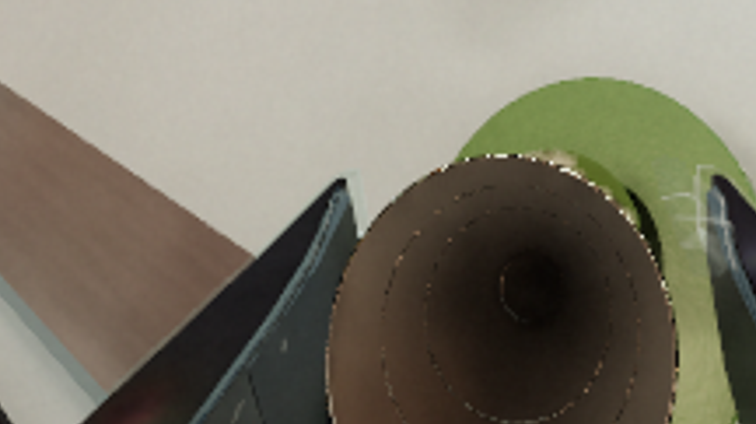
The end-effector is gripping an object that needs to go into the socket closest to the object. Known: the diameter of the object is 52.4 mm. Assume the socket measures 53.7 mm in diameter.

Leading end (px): (552, 245)
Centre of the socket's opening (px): (580, 259)
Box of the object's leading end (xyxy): [462, 149, 643, 352]
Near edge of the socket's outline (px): (661, 285)
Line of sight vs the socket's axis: 18.7°
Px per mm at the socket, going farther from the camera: 3.0

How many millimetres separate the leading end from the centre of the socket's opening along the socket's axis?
Can't tell exactly at this size: probably 25 to 52 mm. A closer look would settle it.
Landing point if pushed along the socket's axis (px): (583, 256)
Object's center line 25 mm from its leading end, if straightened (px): (519, 235)

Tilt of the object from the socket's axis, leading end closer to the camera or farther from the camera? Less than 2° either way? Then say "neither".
Farther
